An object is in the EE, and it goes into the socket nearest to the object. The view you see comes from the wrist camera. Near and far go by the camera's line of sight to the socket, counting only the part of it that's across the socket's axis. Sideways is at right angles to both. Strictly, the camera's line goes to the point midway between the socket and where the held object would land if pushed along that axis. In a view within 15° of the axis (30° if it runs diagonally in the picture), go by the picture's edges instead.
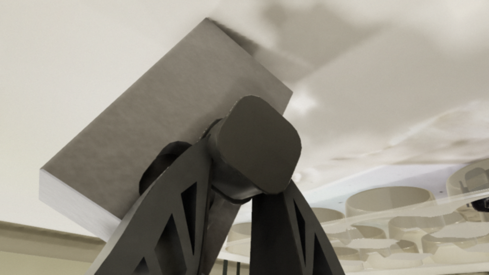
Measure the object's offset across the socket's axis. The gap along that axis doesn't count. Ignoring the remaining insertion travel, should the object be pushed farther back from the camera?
No.
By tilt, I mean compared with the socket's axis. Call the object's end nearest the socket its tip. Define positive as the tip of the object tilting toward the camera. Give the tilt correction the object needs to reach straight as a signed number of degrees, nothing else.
4
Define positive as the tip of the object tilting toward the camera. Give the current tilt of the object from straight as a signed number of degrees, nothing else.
-4
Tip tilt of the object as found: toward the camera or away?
As found, the tip is tilted 4° away from the camera.
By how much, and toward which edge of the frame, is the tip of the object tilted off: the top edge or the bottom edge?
4° toward the top edge
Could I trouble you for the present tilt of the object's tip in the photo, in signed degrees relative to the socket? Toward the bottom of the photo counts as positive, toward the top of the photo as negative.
-4°
